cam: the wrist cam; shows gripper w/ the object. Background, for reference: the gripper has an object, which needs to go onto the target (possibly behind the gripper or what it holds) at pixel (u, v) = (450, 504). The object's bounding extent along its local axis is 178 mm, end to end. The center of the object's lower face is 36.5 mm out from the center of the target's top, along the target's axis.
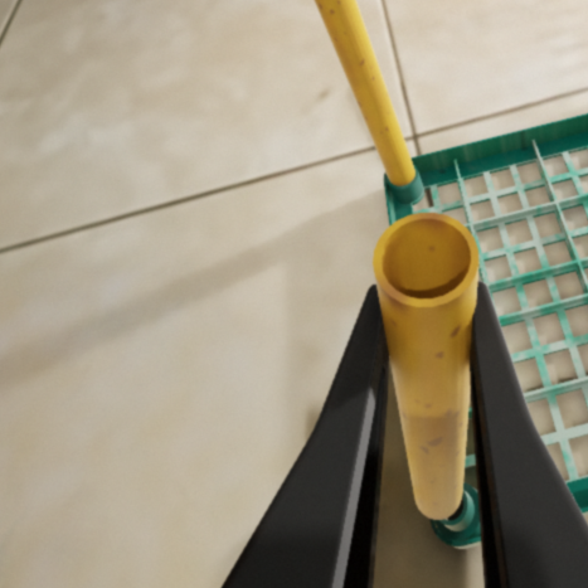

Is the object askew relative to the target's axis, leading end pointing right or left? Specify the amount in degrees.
Left, 9 deg
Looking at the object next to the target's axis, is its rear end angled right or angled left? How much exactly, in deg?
Right, 9 deg
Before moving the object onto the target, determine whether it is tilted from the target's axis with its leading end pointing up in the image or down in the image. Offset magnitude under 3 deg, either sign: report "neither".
Down
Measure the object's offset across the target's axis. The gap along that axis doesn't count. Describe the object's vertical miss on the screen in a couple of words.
Too far up
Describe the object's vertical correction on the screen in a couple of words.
Move it down
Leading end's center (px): [438, 490]
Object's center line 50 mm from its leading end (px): [436, 454]
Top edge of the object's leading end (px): [439, 462]
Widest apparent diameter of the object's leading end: 58 px
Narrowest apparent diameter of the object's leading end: 49 px
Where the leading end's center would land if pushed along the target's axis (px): [451, 502]
